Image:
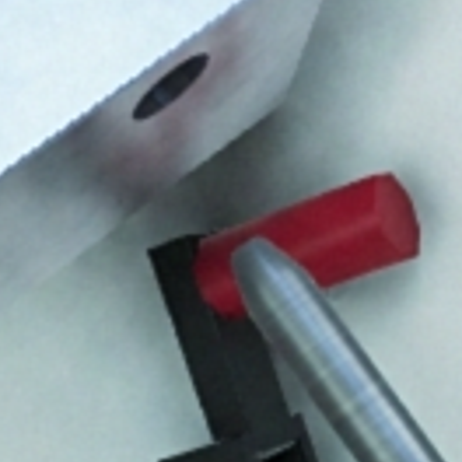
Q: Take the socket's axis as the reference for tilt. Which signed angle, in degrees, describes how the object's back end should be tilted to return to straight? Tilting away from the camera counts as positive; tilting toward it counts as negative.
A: +5°
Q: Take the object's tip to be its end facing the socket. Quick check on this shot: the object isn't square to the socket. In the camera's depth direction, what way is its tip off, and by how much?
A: Away from the camera, 5°
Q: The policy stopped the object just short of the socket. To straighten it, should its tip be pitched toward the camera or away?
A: Its tip should be pitched toward the camera.
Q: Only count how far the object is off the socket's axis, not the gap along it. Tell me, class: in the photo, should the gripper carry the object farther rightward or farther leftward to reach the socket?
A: It should carry it farther rightward.
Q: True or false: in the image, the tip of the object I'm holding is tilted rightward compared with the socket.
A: True
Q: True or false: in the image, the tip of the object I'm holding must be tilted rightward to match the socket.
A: False
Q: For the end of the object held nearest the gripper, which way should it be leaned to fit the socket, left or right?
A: right
